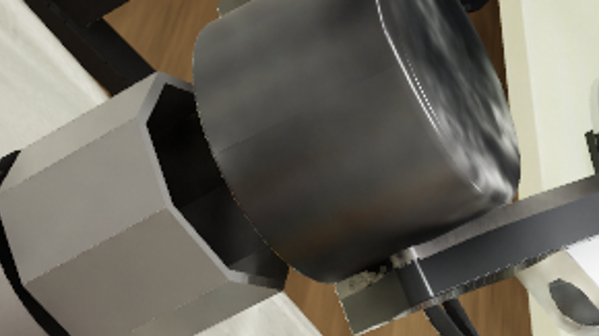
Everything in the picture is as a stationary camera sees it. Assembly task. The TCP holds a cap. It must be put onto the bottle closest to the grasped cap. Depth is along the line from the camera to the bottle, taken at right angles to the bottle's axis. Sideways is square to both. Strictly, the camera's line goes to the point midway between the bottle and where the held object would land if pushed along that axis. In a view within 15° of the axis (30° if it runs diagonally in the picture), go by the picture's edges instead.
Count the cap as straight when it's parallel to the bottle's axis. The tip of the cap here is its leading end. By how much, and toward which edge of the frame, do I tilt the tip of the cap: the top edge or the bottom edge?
2.7° toward the bottom edge
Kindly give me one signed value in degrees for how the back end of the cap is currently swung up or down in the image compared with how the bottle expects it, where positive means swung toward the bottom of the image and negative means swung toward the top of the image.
+2.7°
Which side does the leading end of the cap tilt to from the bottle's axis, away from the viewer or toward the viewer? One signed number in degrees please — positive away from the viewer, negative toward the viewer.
-1.0
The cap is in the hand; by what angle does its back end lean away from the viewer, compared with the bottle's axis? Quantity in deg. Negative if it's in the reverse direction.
1.0
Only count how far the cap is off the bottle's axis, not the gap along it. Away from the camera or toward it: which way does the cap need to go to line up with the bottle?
toward
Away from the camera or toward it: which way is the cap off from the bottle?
away
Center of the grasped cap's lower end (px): (277, 154)
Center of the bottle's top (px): (221, 182)
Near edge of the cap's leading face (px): (221, 184)
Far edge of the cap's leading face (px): (324, 128)
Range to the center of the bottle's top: 18.9 cm
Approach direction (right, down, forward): [-0.87, 0.39, 0.30]
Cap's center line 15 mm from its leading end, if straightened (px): (383, 96)
